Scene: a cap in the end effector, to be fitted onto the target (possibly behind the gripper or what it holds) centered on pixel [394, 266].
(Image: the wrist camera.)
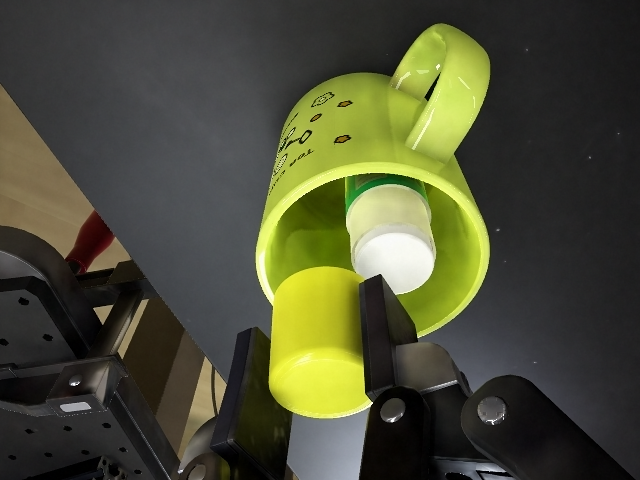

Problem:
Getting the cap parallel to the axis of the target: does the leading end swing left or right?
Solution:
right
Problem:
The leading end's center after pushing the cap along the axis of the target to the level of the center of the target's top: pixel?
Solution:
[325, 275]
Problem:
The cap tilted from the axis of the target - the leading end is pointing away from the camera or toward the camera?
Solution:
toward
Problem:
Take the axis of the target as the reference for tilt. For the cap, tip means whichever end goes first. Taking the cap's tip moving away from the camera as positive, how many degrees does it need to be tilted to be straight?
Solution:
5.2°
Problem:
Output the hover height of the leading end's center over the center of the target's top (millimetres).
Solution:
12.7 mm
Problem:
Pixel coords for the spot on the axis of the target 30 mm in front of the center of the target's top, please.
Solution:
[405, 337]
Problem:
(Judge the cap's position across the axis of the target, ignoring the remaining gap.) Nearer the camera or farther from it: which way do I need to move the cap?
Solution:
Nearer the camera.
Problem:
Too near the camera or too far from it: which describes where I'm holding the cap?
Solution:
Too far from it.
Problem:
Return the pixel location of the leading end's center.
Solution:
[325, 303]
